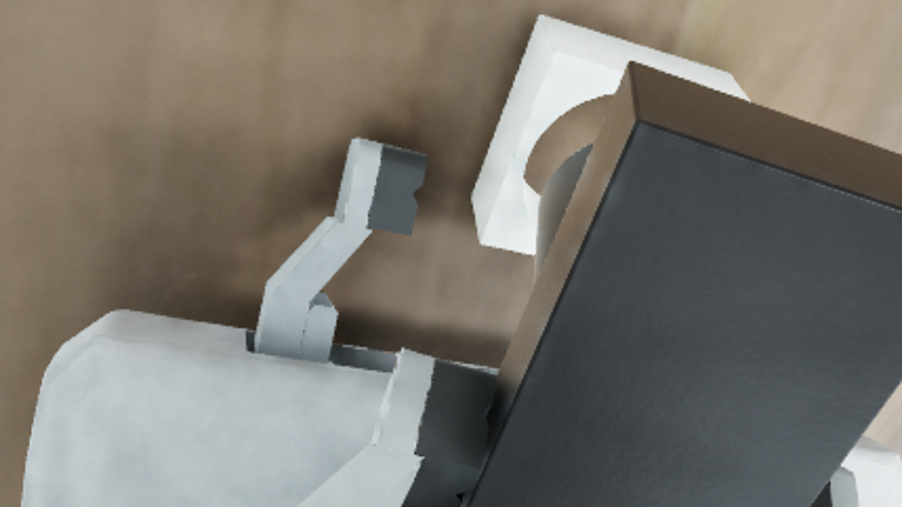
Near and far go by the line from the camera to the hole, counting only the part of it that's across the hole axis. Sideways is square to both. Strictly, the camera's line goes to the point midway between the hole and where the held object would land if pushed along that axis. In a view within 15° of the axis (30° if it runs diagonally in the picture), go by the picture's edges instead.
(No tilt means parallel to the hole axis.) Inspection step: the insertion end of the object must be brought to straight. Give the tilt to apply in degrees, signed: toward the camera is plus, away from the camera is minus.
6°
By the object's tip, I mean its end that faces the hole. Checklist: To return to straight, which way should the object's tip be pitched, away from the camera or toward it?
The tip should be pitched 6° toward the camera.
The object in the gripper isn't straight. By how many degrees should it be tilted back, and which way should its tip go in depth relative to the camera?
6°, tip toward the camera
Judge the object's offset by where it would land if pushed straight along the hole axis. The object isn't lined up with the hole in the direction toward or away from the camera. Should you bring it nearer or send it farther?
Farther
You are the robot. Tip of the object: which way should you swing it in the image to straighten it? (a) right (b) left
b
